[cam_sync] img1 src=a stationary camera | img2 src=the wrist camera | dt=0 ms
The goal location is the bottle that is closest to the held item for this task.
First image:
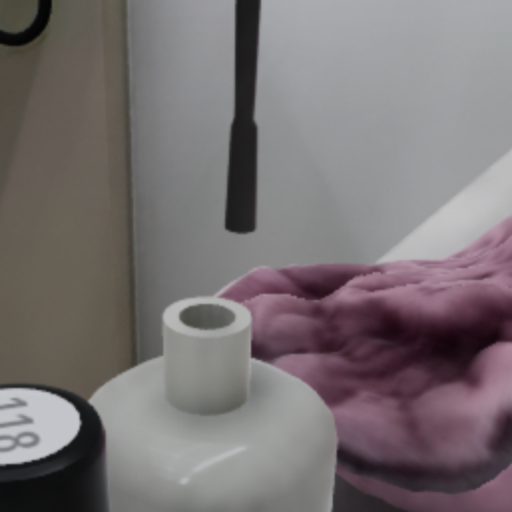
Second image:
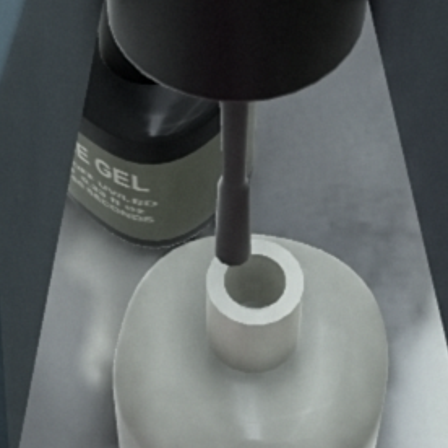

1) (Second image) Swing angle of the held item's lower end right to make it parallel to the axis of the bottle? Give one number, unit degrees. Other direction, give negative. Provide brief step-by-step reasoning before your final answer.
Lower end at (233, 250)
30 mm back along its center line: (235, 67)
If it were straight, that would be at (237, 66)
The difference has a component of 1.9 px left
At about 11.02 px/mm, that's 1.9 / 11.02 = 0.2 mm
Its upper end leans asin(0.2 / 30) = 0° that way
So: 0
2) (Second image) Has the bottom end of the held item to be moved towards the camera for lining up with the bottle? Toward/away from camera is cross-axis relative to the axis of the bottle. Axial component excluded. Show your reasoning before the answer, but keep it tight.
The second image: lower end at (233, 250), bottle at (255, 281)
The first image: lower end at (240, 226), bottle at (207, 316)
Let g be the gap along the axis, d the offset away from the second image's camera, and s the offset to the right in the second image
s ≈ -2.5 mm
In the second image it looks 3.0 mm out along the axis: 0.52 g + 0.85 d + 0.01 s = 3.0
In the first image it looks 10.7 mm out along the axis: 0.89 g - 0.37 d + 0.24 s = 10.7
Solving: g = 11.3 mm, d = -3.4 mm
So: No
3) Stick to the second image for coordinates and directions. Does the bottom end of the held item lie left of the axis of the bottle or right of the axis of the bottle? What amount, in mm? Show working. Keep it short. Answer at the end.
Lower end at (233, 250), bottle at (255, 281)
Gap along the axis ≈ 11.2 mm
Pushed straight in, it lands at (231, 305)
Its miss has a component of 22.5 px left
Scale that way ≈ 8.83 px/mm
Offset = 22.5 / 8.83 = 2.5 mm
So: Left, 2.5 mm
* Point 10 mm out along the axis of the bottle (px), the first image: (208, 240)
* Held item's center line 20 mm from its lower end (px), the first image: (246, 53)
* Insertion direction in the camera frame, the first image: [-0.02, 0.81, 0.59]
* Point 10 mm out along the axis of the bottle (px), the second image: (257, 231)
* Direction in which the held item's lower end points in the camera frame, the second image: [0.00, 0.70, 0.71]
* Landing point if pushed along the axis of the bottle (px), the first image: (238, 312)
